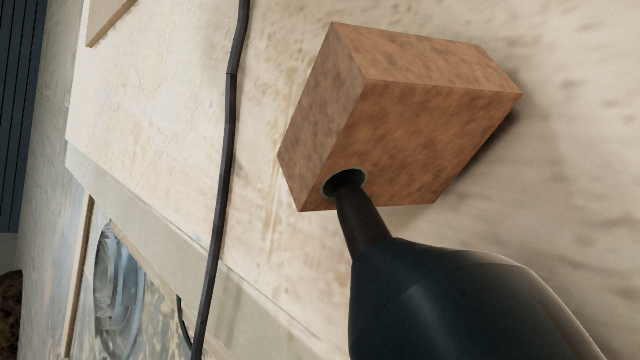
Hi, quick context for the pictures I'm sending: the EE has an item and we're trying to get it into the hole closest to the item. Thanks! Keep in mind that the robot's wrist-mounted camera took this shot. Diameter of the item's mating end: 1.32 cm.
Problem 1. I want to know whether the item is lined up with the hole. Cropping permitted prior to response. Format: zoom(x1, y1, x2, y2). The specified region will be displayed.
zoom(240, 150, 430, 340)
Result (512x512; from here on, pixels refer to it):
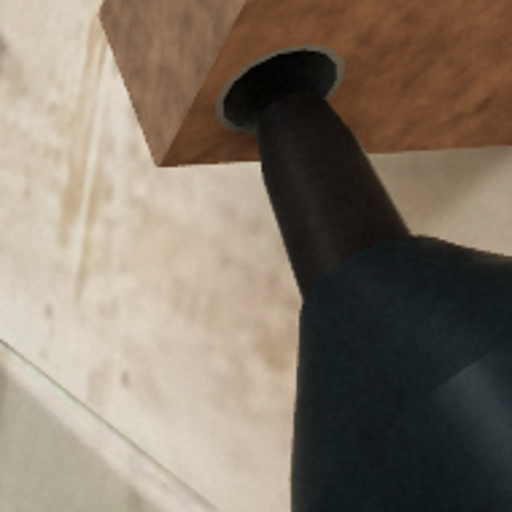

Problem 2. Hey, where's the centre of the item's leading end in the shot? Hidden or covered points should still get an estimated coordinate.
(292, 119)

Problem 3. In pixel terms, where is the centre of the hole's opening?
(280, 90)

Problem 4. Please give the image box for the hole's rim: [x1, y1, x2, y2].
[222, 49, 336, 129]

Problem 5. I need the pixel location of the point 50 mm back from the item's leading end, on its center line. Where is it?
(453, 485)

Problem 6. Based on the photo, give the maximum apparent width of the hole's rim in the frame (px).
121 px

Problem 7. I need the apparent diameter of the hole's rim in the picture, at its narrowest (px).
65 px

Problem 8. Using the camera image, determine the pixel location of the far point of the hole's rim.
(294, 119)

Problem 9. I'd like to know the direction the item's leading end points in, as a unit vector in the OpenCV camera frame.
[-0.28, -0.71, 0.64]

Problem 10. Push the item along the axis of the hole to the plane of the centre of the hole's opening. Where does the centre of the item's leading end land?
(291, 116)

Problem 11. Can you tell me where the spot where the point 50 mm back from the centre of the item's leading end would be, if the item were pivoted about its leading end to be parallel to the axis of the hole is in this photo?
(468, 494)

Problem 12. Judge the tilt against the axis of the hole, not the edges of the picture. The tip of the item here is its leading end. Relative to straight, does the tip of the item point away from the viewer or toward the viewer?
away

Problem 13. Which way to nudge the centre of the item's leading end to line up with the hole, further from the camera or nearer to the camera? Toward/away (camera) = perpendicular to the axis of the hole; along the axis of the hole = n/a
nearer

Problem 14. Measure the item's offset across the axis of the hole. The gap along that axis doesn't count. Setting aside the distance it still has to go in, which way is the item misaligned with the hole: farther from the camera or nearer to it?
Farther

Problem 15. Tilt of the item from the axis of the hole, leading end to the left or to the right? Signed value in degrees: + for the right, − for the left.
1.2

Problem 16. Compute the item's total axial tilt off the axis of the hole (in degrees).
5.7°

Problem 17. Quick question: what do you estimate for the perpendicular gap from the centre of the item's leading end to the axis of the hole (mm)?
6 mm
